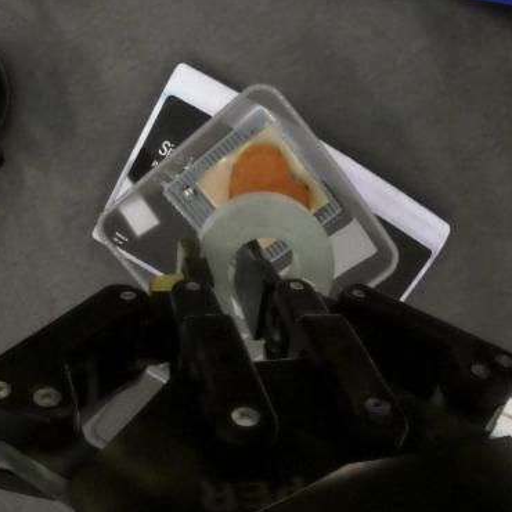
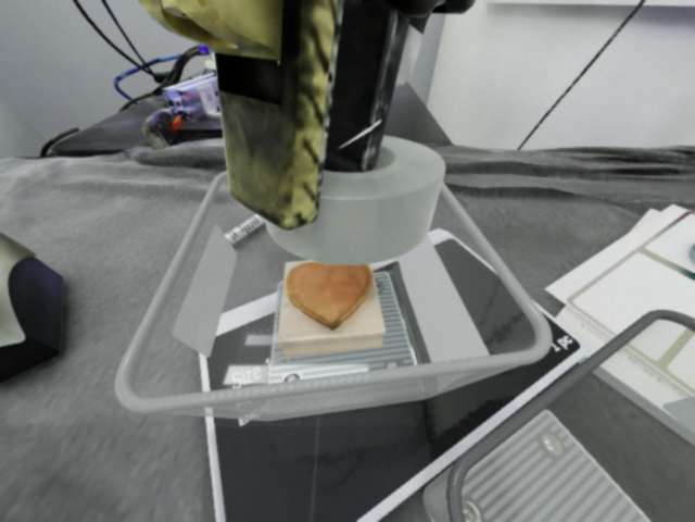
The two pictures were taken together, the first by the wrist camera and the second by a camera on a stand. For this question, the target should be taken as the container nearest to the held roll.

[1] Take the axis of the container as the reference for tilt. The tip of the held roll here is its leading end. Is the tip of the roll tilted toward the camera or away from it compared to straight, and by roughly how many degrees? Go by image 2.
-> Toward the camera, 7°

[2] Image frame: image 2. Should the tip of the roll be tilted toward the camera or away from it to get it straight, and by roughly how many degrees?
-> Away from the camera, 7°

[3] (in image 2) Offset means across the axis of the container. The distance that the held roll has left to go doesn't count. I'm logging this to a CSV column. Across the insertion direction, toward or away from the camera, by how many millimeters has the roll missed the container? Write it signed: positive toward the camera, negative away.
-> -3

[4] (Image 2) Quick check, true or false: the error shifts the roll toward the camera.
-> False

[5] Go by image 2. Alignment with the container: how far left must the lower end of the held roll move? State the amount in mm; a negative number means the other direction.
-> 6
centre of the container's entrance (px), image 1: (247, 245)
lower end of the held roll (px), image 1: (260, 256)
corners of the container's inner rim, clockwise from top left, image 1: (93, 226), (263, 80), (401, 262), (227, 375)
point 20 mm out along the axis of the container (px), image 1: (244, 264)
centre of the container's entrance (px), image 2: (332, 228)
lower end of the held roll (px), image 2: (348, 213)
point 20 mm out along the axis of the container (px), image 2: (328, 173)
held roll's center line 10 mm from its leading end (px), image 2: (348, 184)
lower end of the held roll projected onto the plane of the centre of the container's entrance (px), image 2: (348, 222)
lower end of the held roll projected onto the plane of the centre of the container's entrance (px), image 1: (260, 252)

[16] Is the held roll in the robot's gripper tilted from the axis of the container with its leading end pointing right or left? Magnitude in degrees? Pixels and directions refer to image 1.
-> left, 6°

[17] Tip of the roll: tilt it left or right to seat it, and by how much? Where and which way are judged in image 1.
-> Right by 6°
